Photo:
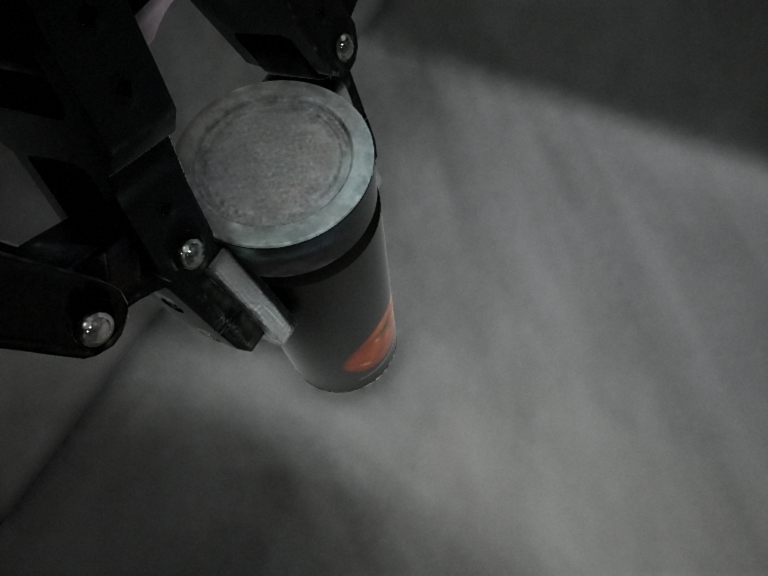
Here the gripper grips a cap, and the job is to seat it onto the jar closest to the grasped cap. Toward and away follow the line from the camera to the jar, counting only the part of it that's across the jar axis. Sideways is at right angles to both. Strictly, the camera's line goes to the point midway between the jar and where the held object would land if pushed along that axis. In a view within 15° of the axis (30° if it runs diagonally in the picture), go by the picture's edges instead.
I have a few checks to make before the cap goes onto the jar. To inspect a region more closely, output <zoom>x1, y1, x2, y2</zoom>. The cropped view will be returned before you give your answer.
<zoom>130, 30, 480, 380</zoom>
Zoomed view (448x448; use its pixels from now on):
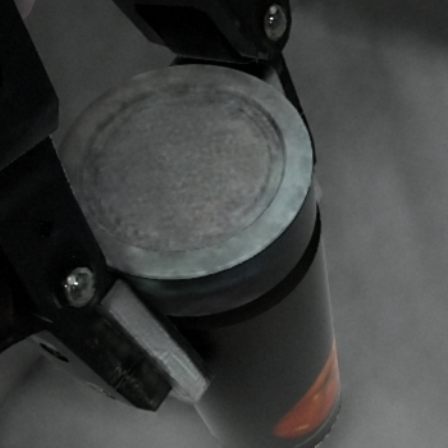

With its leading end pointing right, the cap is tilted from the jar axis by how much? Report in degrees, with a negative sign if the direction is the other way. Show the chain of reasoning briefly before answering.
Leading end at (197, 209)
10 mm back along its center line: (185, 173)
If it were straight, that would be at (183, 172)
The difference has a component of 1.3 px right
At about 6.39 px/mm, that's 1.3 / 6.39 = 0.2 mm
Its upper end leans asin(0.2 / 10) = 1° that way, so its leading end points left
Answer: -1

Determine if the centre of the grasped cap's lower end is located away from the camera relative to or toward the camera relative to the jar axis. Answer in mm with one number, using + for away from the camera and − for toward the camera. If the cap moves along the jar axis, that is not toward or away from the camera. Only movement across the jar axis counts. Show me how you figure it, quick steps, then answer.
Leading end at (197, 209), jar at (210, 229)
Gap along the axis ≈ 8.7 mm
Pushed straight on, it lands at (208, 237)
Its miss has a component of 6.7 px toward the camera
Scale that way ≈ 4.56 px/mm
Offset = 6.7 / 4.56 = 1.5 mm
Answer: -1.5

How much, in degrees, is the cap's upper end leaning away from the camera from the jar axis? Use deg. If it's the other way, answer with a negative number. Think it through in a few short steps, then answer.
If it were straight, the cap would be seen about 38° from end-on
It's seen about 36° from end-on
Its upper end leans 38 - 36 = 2° toward the camera, so its leading end points away from the camera
Answer: -2

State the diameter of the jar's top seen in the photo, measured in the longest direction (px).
221 px

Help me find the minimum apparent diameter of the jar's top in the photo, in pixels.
181 px

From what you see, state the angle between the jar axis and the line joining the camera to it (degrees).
36°

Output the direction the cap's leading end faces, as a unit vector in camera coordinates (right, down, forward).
[0.03, 0.42, 0.91]
